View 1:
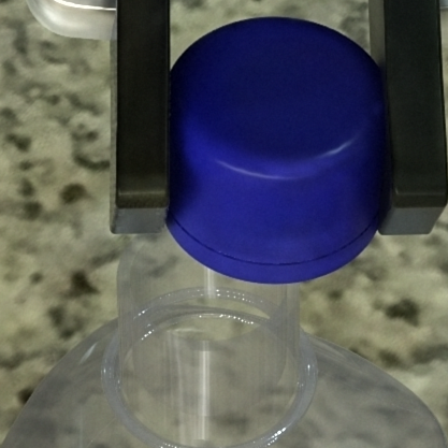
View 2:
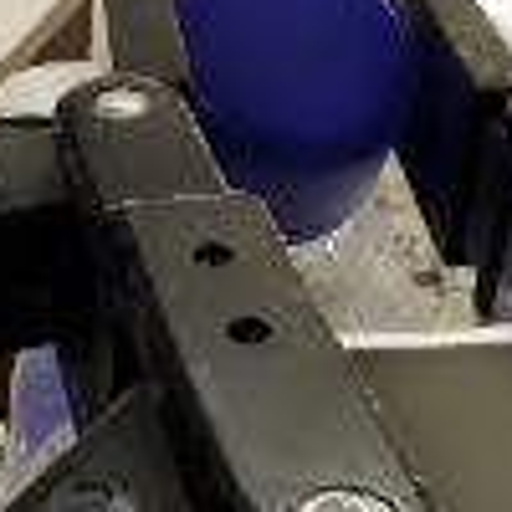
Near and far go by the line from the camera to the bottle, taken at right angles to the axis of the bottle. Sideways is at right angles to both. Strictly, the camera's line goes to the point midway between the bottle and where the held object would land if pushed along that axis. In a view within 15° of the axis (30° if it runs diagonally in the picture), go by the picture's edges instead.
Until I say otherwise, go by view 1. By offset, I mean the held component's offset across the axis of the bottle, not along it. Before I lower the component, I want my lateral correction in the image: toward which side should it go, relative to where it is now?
The left.
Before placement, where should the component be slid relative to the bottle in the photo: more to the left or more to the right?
It should be slid more to the left.
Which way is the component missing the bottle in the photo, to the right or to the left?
It's missing it to the right.
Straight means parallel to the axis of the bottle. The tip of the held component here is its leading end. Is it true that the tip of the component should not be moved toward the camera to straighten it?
Yes
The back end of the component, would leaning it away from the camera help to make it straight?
No
